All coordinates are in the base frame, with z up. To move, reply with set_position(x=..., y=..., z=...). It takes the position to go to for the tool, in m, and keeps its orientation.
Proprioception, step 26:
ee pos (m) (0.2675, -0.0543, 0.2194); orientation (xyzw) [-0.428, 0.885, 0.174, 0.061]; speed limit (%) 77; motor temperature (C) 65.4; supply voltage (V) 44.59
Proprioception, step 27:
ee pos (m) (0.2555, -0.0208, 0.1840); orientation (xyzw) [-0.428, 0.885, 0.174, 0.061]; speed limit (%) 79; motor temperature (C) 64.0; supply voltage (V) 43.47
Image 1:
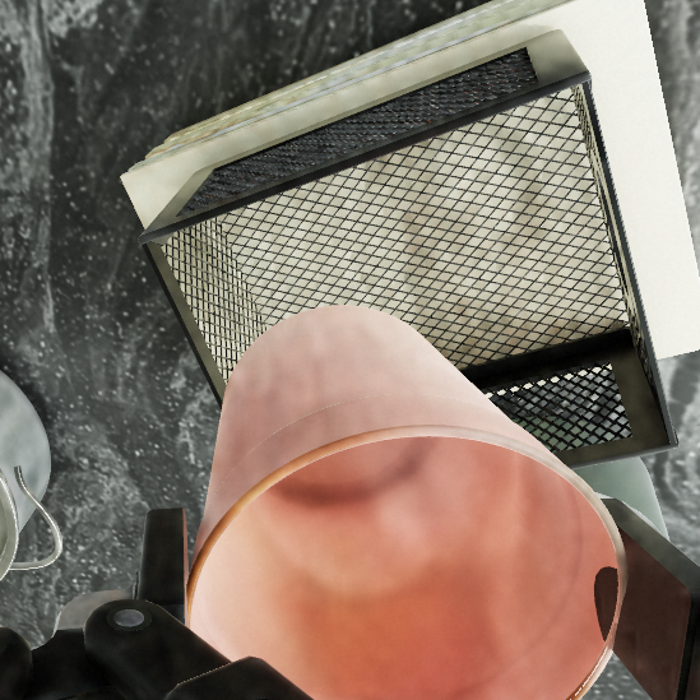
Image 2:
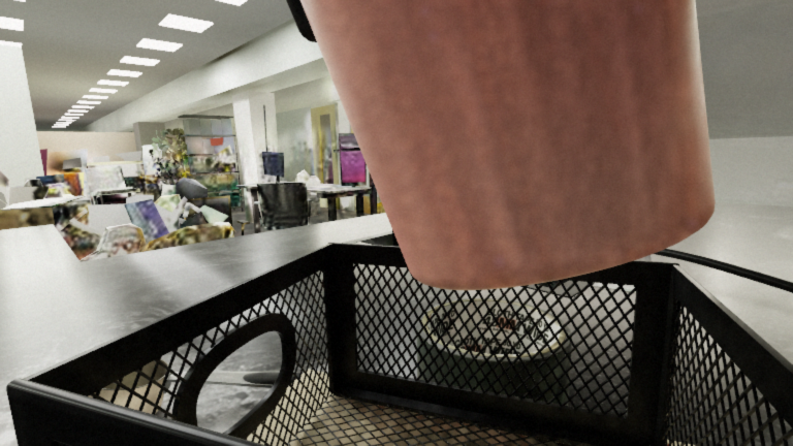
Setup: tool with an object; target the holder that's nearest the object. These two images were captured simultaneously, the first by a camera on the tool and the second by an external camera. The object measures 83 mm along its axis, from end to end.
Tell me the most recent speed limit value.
79%
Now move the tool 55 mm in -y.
set_position(x=0.2555, y=-0.0758, z=0.1840)
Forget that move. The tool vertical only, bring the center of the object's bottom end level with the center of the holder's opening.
set_position(x=0.2555, y=-0.0208, z=0.1711)
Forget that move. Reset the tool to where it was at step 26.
set_position(x=0.2675, y=-0.0543, z=0.2194)
